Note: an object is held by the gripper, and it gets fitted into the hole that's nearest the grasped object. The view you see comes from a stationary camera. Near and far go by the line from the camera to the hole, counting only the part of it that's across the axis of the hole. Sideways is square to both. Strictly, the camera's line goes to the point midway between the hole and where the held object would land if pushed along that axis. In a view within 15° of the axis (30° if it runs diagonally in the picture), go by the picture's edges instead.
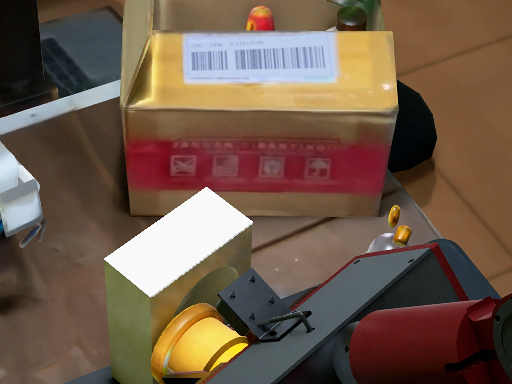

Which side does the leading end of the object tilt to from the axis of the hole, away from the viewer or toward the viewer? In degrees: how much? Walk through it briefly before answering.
If it were straight, the object would be seen about 64° from end-on
It's seen about 61° from end-on
Its rear end leans 64 - 61 = 3° toward the viewer, so its leading end points away from the viewer
Answer: Away, 3°
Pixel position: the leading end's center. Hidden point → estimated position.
(181, 341)
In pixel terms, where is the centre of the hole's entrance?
(205, 306)
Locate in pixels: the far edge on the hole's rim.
(220, 320)
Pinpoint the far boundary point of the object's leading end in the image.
(198, 354)
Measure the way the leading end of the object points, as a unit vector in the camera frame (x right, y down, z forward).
[-0.73, -0.47, 0.49]
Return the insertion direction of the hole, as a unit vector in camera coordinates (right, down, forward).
[-0.71, -0.53, 0.46]
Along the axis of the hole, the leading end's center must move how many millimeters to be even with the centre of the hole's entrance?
1.8 mm
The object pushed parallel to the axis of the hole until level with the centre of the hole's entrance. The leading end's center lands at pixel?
(179, 339)
